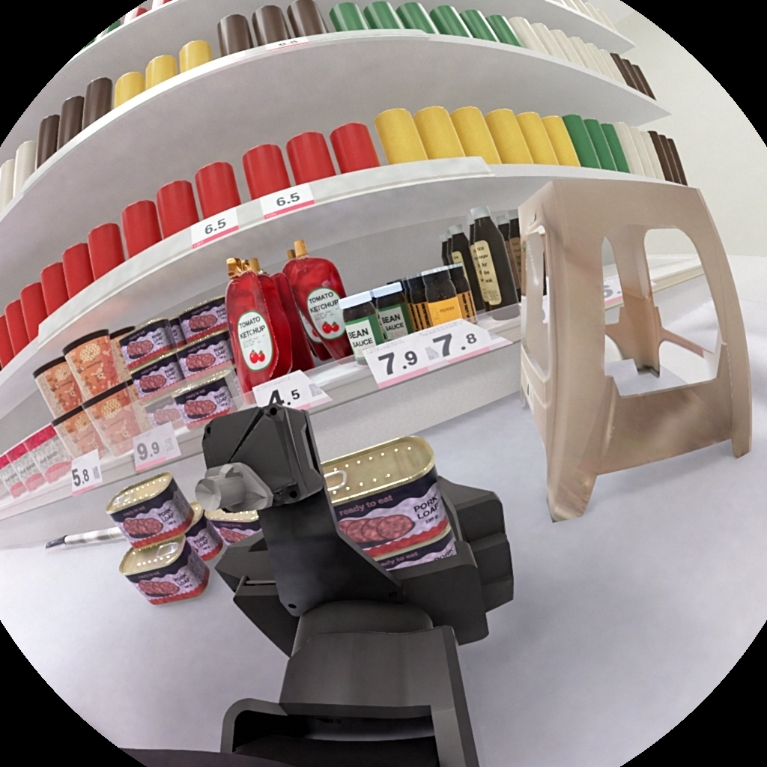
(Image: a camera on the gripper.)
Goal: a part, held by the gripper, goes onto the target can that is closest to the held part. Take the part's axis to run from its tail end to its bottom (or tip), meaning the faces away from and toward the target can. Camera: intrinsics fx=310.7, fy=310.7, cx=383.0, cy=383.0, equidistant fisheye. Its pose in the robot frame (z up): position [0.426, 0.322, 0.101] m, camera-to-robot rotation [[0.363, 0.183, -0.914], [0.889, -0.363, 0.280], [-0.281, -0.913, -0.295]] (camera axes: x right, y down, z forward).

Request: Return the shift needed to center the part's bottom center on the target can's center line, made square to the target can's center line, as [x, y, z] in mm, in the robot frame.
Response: [-5.9, 3.2, 0.0]
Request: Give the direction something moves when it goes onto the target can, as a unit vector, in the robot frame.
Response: [0.00, 0.00, -1.00]
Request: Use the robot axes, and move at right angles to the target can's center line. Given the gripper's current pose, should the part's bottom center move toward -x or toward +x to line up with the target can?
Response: -x
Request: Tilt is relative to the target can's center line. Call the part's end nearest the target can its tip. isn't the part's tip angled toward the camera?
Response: yes
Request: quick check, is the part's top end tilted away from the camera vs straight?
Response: yes
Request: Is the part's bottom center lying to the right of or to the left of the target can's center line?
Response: Left
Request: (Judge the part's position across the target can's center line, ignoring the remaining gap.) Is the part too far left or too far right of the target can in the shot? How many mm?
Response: Left, 2 mm
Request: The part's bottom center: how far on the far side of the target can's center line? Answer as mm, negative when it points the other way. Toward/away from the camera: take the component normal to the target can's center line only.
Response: -6
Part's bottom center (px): (385, 531)
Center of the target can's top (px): (387, 527)
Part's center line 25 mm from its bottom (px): (375, 507)
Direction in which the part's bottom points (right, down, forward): [0.30, 0.92, 0.26]
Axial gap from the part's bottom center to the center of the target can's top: 2 mm
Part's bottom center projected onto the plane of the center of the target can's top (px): (386, 533)
